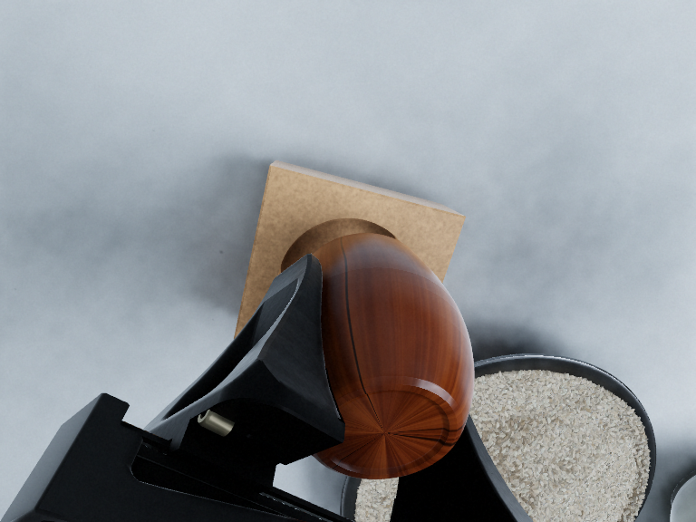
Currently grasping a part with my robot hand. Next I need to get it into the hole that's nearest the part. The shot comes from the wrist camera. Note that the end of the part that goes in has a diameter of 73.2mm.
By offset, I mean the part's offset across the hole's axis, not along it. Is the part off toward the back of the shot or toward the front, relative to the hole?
Toward the front

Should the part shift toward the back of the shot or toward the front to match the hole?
Toward the back

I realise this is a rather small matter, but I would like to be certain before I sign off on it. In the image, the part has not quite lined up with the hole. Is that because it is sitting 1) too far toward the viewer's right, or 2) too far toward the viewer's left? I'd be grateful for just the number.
1

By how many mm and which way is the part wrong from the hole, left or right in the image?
6.9 mm right

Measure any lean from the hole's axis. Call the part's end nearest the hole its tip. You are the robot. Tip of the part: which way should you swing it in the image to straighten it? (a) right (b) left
b

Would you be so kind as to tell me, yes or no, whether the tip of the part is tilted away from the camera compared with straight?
No
